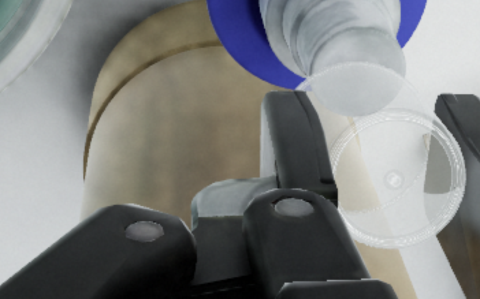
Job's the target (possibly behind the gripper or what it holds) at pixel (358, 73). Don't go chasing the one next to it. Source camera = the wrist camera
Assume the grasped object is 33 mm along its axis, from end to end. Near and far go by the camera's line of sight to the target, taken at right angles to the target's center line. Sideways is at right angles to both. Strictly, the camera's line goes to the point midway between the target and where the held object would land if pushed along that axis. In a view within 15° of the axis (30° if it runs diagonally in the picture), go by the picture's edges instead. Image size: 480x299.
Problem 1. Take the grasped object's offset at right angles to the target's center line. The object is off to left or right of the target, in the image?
Left
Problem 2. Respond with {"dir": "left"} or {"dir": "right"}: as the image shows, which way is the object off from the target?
{"dir": "left"}
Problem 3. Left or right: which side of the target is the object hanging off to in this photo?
left
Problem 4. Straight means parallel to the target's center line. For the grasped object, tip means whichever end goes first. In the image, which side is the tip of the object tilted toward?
Left
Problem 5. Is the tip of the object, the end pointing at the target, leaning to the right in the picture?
No
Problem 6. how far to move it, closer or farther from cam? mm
closer, 8 mm
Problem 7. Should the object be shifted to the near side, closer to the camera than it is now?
Yes
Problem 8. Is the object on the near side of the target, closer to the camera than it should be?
No
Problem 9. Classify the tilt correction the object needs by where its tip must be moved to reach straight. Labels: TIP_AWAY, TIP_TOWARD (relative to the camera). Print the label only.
TIP_TOWARD
